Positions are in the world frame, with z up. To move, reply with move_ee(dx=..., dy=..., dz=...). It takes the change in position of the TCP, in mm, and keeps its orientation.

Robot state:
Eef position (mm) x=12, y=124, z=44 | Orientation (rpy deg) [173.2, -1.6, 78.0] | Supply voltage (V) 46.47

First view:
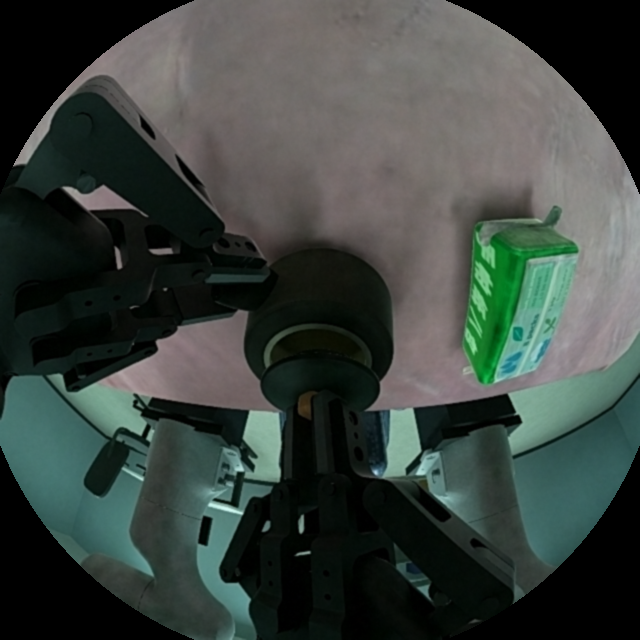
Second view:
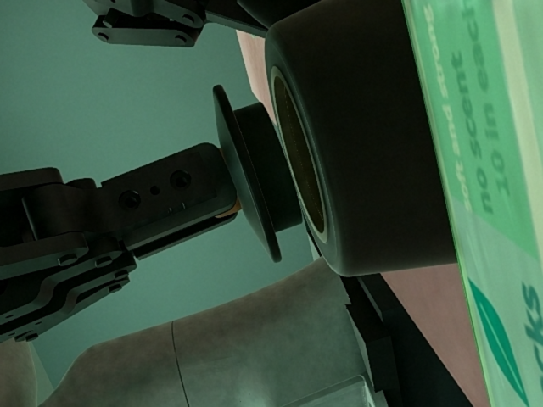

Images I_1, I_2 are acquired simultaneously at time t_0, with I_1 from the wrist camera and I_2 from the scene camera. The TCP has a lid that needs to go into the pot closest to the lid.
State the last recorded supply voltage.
46.47 V
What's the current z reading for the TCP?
44 mm
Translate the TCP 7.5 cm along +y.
move_ee(dx=0, dy=75, dz=0)
